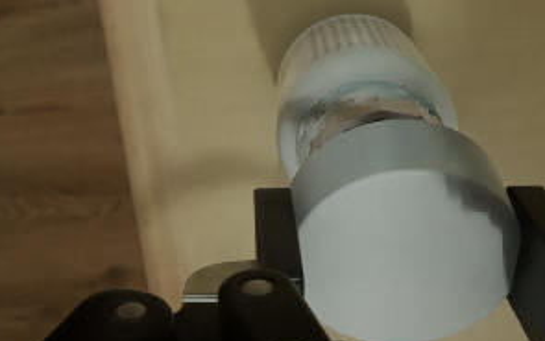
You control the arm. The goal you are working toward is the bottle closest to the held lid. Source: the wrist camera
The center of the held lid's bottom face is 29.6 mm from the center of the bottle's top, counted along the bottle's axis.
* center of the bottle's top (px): [385, 185]
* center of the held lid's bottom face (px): [392, 209]
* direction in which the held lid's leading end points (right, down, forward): [0.04, -0.53, 0.85]
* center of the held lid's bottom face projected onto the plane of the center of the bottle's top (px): [376, 159]
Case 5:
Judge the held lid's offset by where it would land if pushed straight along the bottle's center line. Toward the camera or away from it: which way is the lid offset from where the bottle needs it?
Toward
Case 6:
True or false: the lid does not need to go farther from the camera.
False
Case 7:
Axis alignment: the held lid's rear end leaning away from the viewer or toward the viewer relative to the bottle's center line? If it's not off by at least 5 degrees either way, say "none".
away
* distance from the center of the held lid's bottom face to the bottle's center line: 6.9 mm
